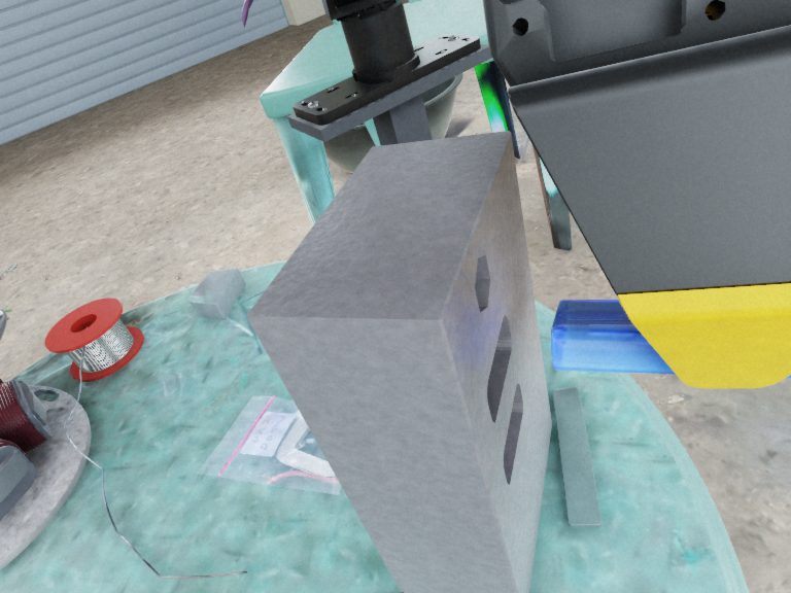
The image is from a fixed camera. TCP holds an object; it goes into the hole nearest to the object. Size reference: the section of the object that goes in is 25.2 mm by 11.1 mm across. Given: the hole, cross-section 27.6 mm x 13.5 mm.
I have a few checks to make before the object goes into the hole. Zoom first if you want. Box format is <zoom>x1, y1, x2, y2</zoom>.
<zoom>420, 230, 680, 490</zoom>
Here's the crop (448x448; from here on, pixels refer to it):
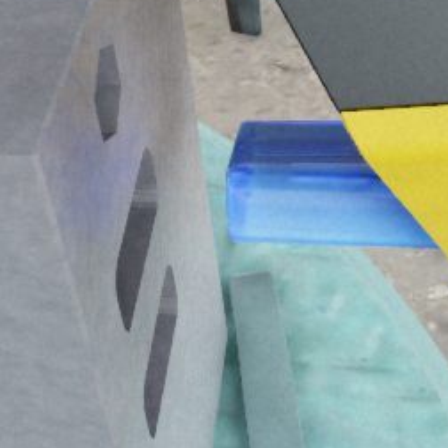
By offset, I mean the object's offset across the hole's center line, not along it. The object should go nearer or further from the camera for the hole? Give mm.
Nearer, 3.2 mm.
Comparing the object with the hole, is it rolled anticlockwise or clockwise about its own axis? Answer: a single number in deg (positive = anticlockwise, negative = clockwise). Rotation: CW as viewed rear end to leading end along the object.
-25
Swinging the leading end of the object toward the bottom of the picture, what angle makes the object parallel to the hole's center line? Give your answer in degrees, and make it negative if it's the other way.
-2
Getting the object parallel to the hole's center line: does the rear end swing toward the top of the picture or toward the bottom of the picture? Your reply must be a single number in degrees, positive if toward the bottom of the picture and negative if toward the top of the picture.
2
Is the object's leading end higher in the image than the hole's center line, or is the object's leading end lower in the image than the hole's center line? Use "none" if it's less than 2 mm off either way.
Higher
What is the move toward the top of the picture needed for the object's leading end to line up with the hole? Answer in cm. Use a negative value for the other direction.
-0.84
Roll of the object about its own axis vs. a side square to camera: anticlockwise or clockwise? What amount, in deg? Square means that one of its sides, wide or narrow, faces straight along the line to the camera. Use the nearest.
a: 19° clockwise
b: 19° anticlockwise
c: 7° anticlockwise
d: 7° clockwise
b
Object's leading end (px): (233, 178)
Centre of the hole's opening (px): (138, 233)
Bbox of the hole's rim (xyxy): [116, 147, 157, 332]
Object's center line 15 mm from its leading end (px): (348, 178)
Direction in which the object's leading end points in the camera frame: [-0.92, 0.03, 0.40]
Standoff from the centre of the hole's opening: 1.26 cm
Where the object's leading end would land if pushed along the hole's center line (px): (144, 175)
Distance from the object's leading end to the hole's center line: 0.90 cm
